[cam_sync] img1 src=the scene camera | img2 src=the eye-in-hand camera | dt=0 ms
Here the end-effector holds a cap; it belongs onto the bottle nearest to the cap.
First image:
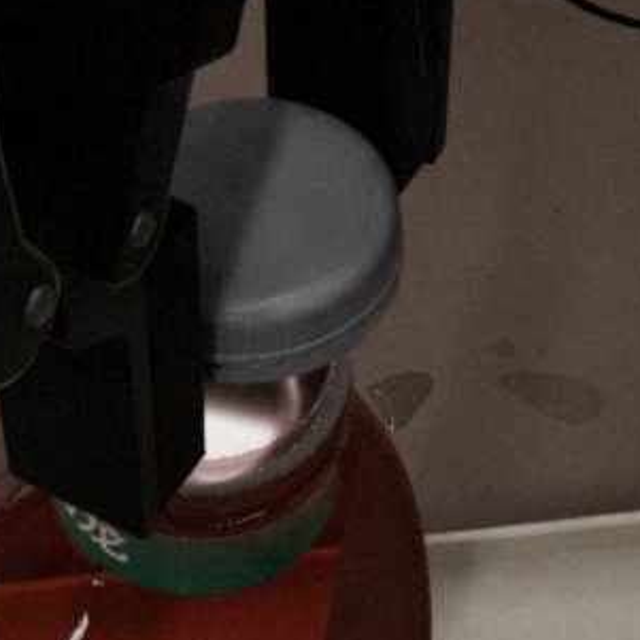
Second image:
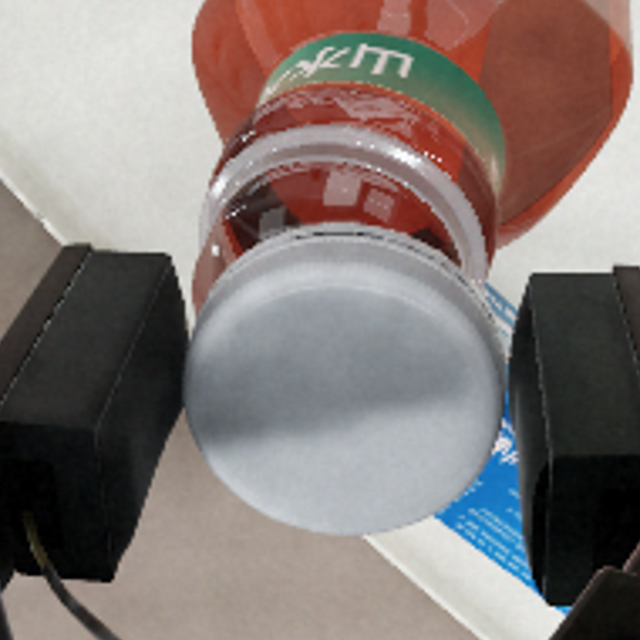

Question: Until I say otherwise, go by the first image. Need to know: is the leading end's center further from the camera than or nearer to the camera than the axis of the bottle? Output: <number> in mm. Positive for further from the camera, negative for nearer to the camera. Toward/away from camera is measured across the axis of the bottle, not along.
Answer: 2.4
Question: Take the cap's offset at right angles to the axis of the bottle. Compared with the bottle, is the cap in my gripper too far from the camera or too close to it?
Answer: It's too far from the camera.
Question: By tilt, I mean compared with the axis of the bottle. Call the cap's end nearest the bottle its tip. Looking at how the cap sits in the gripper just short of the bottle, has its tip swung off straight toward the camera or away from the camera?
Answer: Its tip has swung 10° toward the camera.
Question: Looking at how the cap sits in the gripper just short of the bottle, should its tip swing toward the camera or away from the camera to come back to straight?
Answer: Its tip should swing 10° away from the camera.
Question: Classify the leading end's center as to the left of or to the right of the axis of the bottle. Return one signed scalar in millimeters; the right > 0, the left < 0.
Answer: 5.3
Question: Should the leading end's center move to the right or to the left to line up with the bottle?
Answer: Left
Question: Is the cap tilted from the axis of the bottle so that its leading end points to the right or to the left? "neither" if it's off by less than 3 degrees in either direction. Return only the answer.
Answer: Right
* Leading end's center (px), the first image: [246, 263]
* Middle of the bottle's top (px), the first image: [202, 302]
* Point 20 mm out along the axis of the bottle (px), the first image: [207, 221]
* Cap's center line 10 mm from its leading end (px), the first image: [243, 210]
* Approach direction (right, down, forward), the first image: [0.03, 0.44, 0.90]
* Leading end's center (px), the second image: [347, 366]
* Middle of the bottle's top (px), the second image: [320, 312]
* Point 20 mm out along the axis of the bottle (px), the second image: [288, 404]
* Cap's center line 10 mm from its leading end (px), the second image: [341, 404]
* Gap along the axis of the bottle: 6.7 mm
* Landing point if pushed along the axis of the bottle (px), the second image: [356, 337]
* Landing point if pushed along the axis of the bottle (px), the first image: [244, 289]
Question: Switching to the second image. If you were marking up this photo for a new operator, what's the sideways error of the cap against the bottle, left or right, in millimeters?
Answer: Right, 5.5 mm
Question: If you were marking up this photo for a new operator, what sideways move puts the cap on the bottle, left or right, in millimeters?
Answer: Left, 5.5 mm
